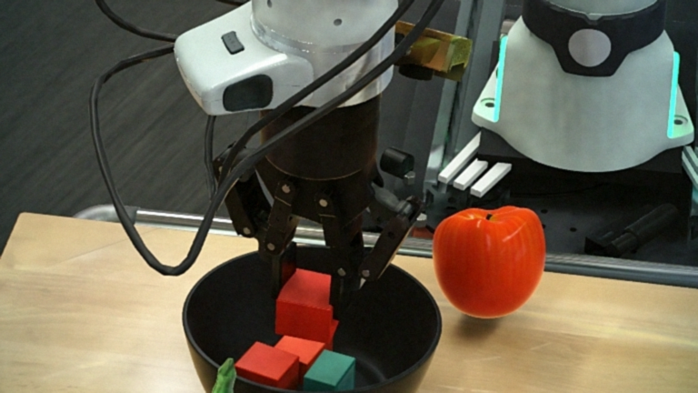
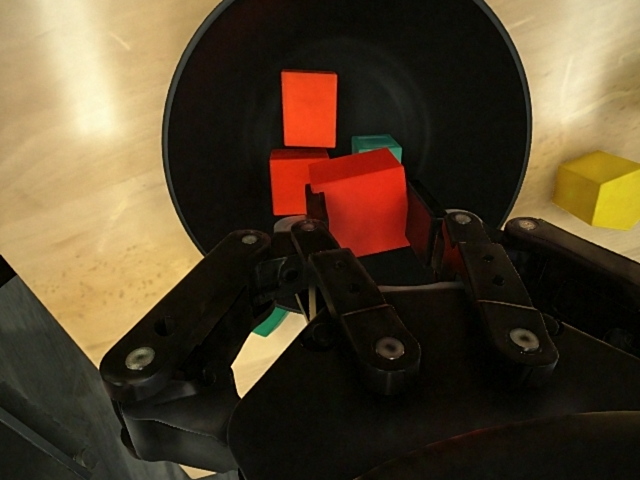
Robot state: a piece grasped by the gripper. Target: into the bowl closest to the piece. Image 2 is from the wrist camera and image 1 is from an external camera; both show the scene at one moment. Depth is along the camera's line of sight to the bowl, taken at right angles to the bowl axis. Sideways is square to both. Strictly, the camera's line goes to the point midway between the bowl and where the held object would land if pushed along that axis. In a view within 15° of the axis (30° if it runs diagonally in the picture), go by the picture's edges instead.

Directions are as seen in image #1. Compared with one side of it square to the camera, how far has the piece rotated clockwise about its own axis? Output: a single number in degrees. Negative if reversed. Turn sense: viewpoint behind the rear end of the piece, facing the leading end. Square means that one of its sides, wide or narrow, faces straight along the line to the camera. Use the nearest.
+13
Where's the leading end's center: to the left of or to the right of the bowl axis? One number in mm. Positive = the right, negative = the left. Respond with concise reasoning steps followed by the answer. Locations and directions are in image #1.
Leading end at [309, 322], bowl at [312, 316]
Gap along the axis ≈ 1.3 mm
Pushed straight in, it lands at [309, 324]
Its miss has a component of 2.7 px to the left
Scale that way ≈ 1.53 px/mm
Offset = 2.7 / 1.53 = 1.8 mm
Answer: -1.8
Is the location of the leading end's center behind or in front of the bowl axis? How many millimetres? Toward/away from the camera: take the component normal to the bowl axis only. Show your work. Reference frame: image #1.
Image #1: leading end at [309, 322], bowl at [312, 316]
Image #2: leading end at [354, 191], bowl at [349, 173]
Let g be the gap along the axis, d the offset away from image #1's camera, and s the offset to the right in image #1
s ≈ -1.7 mm
In image #1 it looks -3.9 mm out along the axis: 0.82 g + 0.57 d = -3.9
In image #2 it looks 8.8 mm out along the axis: 0.31 g - 0.95 d - 0.03 s = 8.8
Solving: g = 1.3 mm, d = -8.8 mm
Answer: In front, 8.8 mm
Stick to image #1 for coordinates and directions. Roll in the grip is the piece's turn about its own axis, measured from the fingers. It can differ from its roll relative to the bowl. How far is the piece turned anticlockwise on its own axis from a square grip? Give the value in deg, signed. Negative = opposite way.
+12
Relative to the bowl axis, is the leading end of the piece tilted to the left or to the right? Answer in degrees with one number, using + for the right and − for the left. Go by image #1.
0
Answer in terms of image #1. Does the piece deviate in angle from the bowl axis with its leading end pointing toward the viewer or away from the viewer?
Away
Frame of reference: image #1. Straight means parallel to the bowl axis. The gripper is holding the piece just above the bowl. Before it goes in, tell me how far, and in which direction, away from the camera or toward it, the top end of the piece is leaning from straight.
3 degrees, toward the camera
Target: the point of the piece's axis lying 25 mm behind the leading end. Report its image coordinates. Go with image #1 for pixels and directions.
[310, 292]
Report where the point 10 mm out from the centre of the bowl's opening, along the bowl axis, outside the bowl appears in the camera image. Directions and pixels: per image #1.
[312, 304]
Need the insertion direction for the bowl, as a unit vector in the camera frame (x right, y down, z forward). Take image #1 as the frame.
[-0.05, 0.84, 0.54]
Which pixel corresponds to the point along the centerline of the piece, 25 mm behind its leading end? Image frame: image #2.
[363, 214]
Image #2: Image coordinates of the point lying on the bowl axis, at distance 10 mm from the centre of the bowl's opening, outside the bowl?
[352, 179]
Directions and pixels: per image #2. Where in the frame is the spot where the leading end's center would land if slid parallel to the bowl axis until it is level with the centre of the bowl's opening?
[353, 190]
